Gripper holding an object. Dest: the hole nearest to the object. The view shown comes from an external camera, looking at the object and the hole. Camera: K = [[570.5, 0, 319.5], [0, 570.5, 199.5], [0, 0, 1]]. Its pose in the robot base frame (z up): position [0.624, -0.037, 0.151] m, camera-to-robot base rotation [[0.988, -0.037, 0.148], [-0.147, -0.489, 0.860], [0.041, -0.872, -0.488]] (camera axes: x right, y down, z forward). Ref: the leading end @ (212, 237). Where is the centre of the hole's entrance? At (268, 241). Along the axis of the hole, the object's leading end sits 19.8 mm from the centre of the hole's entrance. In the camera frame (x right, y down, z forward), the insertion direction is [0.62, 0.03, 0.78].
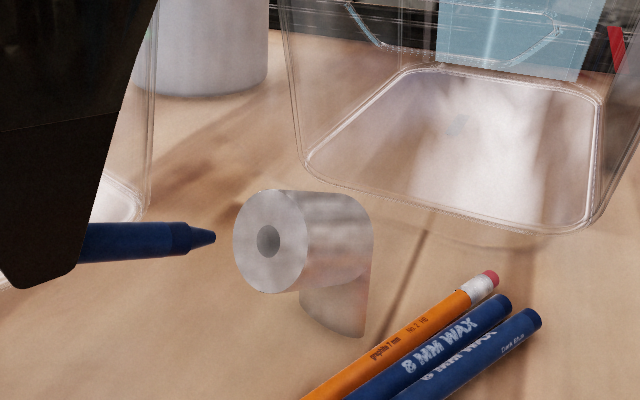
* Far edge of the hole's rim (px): (256, 241)
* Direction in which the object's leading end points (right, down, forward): [0.63, 0.01, 0.78]
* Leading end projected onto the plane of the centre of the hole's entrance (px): (268, 235)
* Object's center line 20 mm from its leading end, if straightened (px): (142, 239)
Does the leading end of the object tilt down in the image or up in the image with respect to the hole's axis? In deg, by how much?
0.8 degrees up
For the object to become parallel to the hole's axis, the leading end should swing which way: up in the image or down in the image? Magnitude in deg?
0.8 degrees down
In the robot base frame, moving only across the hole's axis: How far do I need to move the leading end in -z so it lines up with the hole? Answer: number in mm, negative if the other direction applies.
1.4
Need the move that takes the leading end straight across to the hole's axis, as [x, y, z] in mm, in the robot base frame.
[-0.1, -0.8, -1.4]
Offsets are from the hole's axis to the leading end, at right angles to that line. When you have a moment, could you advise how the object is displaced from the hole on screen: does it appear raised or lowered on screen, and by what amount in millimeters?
Raised, 1.6 mm
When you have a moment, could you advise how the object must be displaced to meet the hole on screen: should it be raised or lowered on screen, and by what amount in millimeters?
Lowered, 1.6 mm
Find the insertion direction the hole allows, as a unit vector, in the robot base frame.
[0.73, 0.57, -0.38]
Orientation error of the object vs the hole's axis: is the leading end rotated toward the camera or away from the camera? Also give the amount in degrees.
0.9 degrees toward
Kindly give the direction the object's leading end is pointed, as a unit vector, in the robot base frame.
[0.74, 0.57, -0.36]
